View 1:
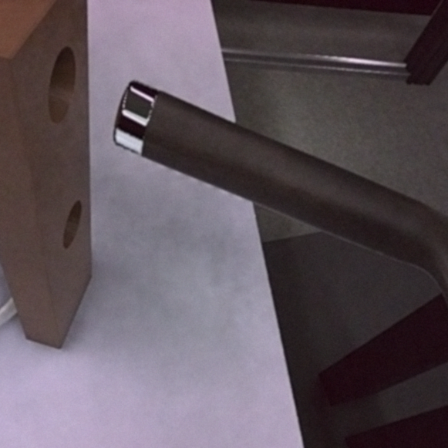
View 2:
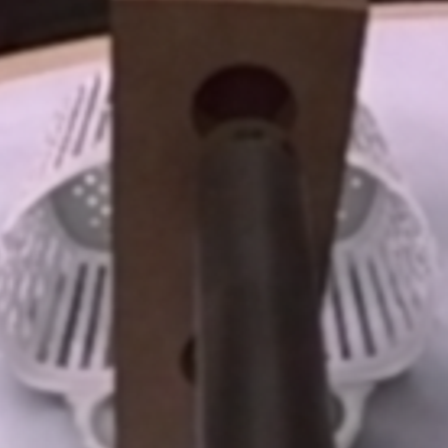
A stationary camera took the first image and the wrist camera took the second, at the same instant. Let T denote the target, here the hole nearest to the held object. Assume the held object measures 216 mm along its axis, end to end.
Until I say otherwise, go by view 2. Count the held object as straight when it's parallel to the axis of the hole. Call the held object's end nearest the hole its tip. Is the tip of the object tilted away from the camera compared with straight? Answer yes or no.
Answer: no

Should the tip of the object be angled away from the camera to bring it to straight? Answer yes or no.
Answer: yes

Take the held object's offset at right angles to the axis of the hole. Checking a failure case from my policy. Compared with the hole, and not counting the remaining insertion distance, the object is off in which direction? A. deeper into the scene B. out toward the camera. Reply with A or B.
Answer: A

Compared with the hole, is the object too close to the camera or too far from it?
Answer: Too far
